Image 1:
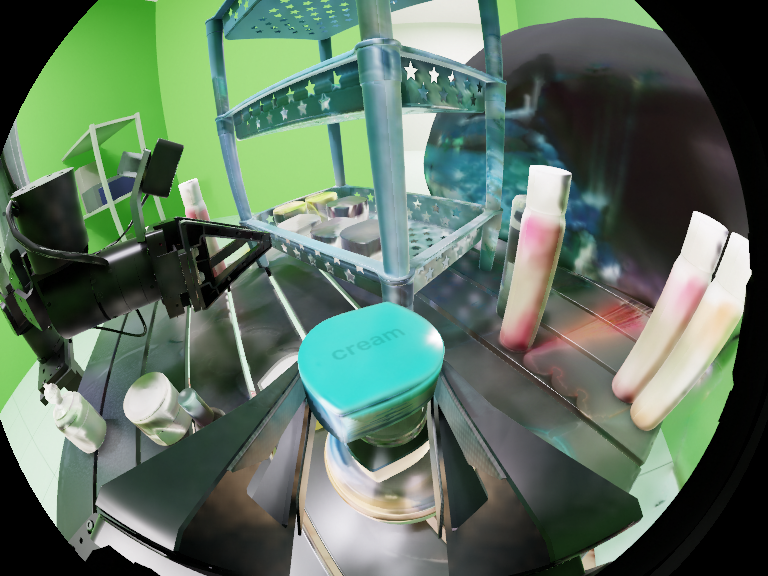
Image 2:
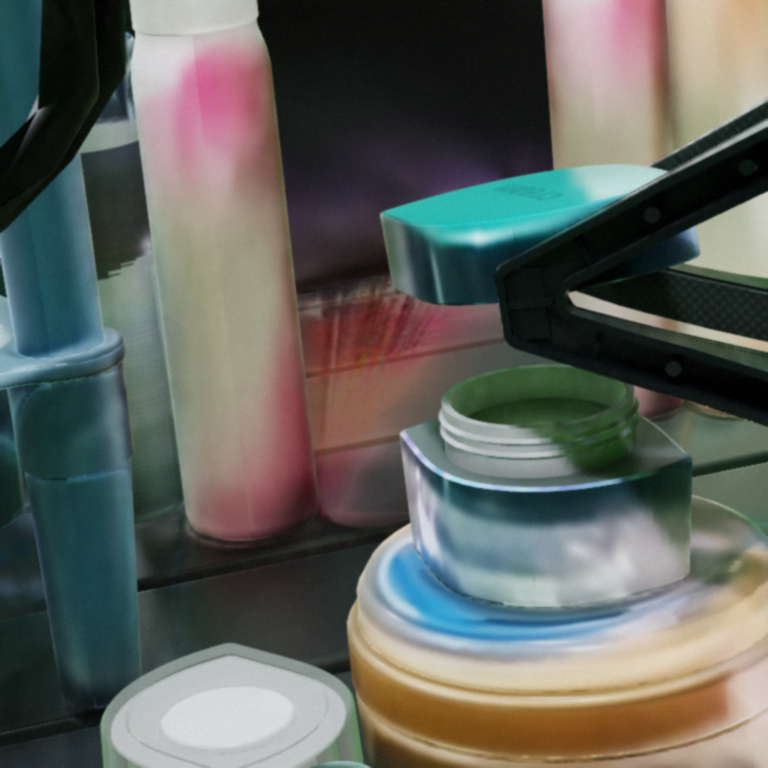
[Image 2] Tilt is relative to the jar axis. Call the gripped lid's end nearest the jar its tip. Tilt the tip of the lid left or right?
Left
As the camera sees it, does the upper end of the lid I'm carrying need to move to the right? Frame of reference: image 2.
Yes
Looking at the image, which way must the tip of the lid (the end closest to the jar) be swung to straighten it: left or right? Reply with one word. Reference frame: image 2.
left
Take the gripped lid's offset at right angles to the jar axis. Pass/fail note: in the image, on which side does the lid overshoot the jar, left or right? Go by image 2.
Right
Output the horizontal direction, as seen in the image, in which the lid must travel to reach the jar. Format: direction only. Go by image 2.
left
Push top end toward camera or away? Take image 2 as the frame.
toward
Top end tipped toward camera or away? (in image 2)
away
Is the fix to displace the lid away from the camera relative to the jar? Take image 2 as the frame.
Yes
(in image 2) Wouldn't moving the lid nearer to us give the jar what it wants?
No
